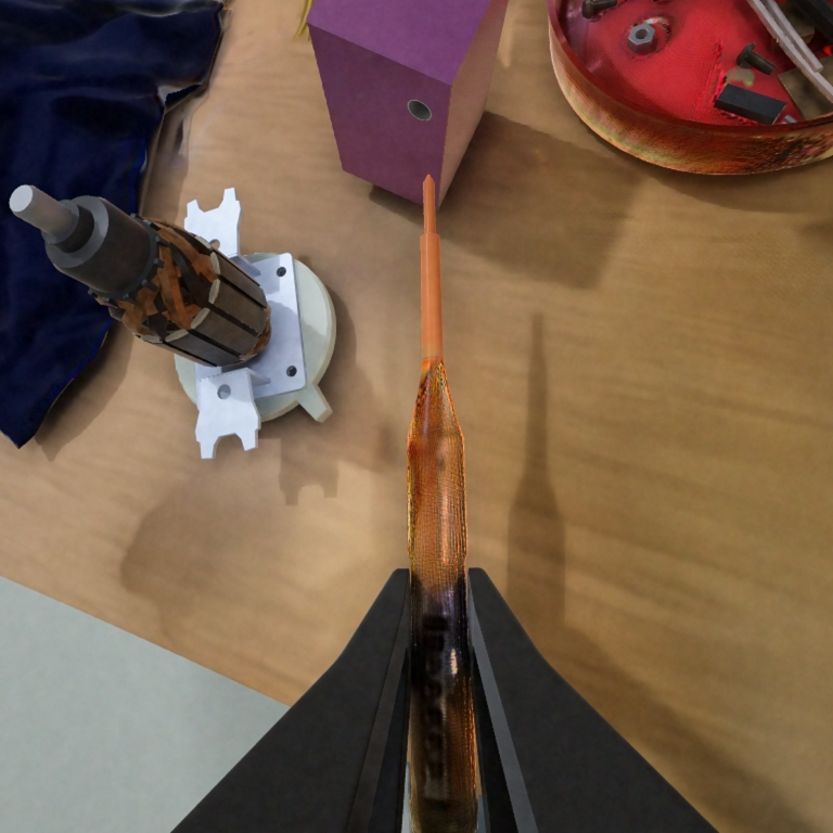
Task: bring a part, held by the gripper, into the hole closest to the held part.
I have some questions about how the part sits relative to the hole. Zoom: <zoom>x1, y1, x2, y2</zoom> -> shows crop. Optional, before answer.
<zoom>260, 0, 560, 300</zoom>
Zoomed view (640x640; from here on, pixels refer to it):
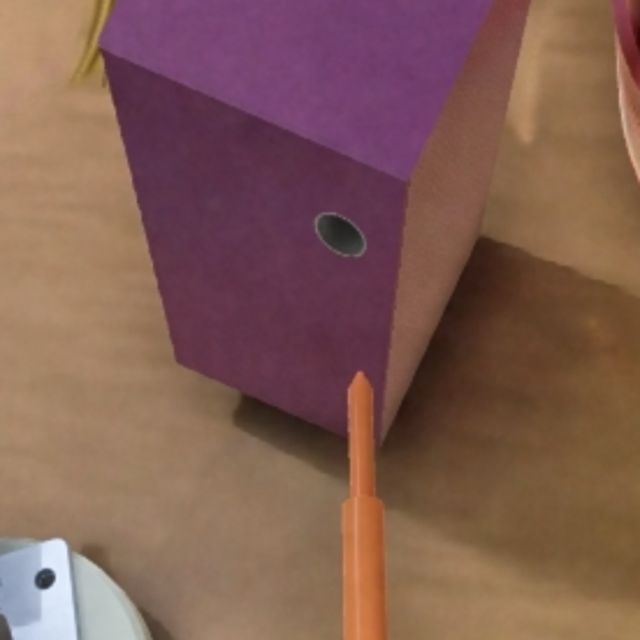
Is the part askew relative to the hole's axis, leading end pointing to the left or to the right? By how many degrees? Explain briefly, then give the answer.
Leading end at (359, 373)
20 mm back along its center line: (364, 550)
If it were straight, that would be at (283, 536)
The difference has a component of 77.6 px to the right
At about 9.48 px/mm, that's 77.6 / 9.48 = 8.2 mm
Its tail end leans asin(8.2 / 20) = 24° that way, so its leading end points to the left
So: 24° left
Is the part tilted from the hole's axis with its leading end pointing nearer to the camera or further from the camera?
Further
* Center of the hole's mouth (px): (340, 235)
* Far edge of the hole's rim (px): (334, 249)
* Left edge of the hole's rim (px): (317, 220)
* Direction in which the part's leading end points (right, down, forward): [-0.02, -0.99, 0.10]
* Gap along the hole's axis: 12.6 mm
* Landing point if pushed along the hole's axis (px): (407, 272)
